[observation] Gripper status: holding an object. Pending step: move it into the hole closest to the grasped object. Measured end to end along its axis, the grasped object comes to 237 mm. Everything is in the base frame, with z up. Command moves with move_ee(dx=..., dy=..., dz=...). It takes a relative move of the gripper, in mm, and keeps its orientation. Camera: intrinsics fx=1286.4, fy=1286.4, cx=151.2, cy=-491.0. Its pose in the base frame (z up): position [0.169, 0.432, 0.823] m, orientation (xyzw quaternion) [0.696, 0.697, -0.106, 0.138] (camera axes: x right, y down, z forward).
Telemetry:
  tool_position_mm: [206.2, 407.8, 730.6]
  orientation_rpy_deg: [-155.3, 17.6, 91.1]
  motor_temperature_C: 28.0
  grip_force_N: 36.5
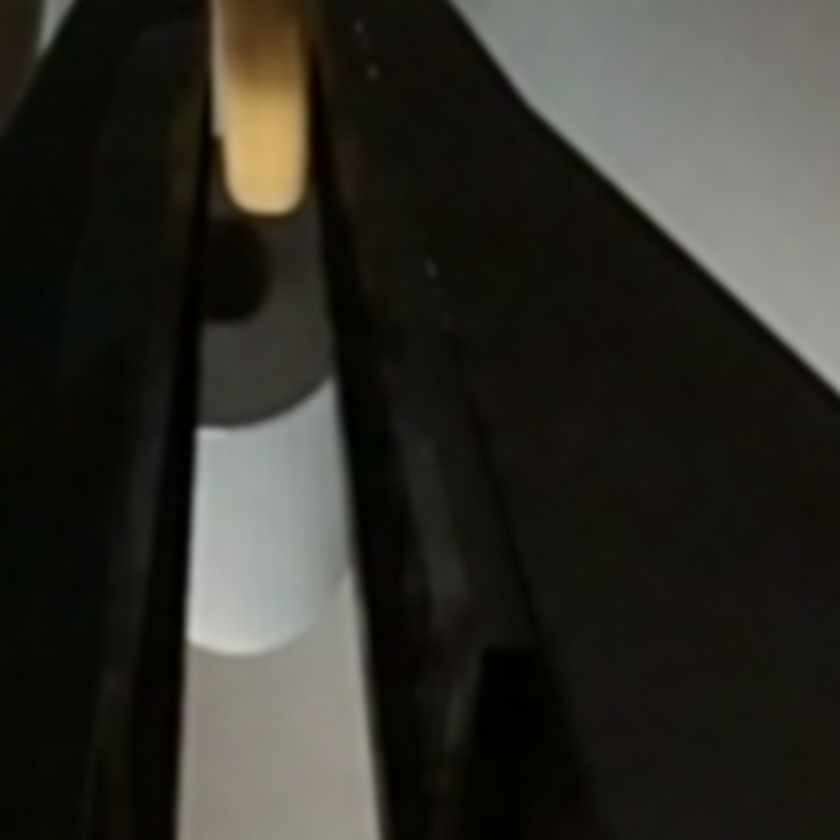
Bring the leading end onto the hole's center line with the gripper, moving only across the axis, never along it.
move_ee(dx=1.5, dy=-3.9, dz=3.5)
